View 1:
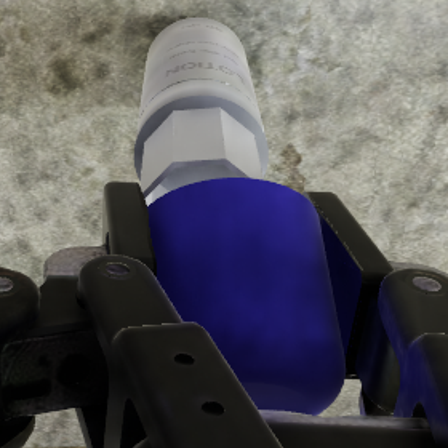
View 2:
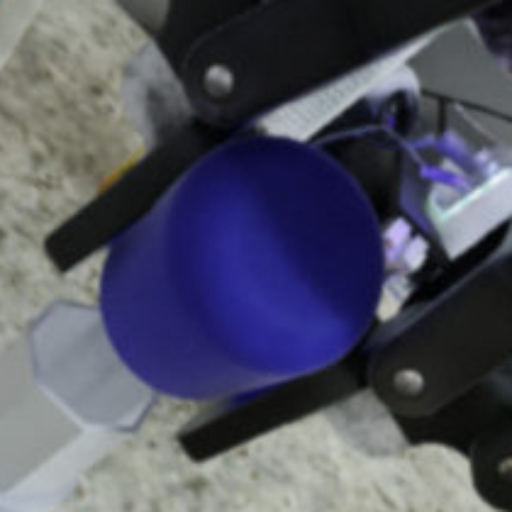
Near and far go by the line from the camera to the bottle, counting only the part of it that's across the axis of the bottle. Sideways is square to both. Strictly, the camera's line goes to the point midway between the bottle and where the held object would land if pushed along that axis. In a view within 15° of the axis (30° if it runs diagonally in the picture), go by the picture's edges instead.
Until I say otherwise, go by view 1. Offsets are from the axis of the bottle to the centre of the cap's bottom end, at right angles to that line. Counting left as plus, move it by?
4.5 mm
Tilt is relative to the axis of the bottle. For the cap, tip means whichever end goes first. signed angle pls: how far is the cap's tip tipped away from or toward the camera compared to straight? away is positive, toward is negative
-27.3°
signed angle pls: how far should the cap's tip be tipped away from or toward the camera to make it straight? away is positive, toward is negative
+27.3°
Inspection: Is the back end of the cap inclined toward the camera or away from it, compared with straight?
The back end is inclined 27.3° away from the camera.
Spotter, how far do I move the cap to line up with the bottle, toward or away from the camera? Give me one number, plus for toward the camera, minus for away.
-7.4 mm
